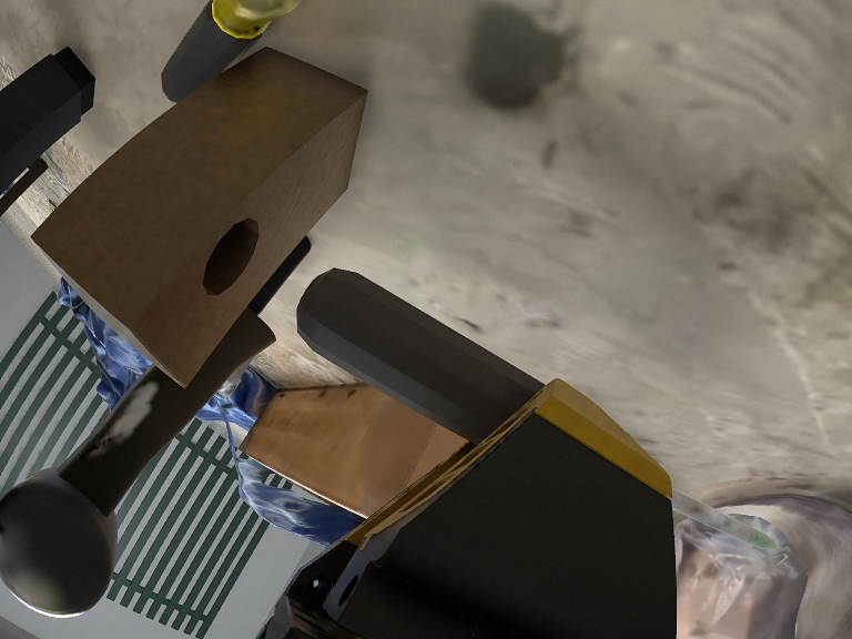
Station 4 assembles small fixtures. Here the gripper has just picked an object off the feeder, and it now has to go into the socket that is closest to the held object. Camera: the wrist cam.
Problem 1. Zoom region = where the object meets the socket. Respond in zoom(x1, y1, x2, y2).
zoom(110, 0, 630, 520)
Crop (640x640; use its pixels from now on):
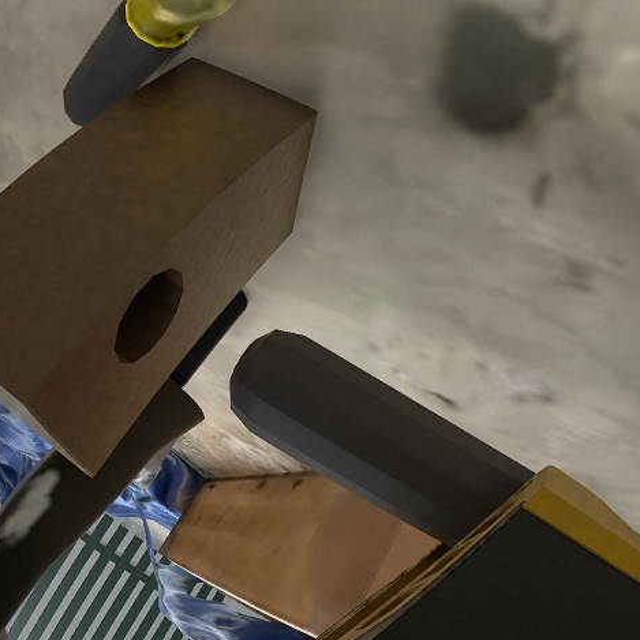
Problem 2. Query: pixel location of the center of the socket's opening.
[150, 317]
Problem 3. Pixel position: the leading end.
[243, 362]
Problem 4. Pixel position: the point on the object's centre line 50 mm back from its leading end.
[444, 479]
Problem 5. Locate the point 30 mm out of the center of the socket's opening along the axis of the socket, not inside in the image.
[255, 384]
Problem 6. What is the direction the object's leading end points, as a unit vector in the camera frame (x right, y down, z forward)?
[-0.86, -0.50, -0.03]
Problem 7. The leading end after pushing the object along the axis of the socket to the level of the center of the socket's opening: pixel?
[153, 305]
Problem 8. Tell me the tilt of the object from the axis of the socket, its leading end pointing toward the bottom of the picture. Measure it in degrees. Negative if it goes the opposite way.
0.8
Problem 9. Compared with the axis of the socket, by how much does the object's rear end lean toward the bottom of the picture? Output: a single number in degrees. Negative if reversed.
-0.8
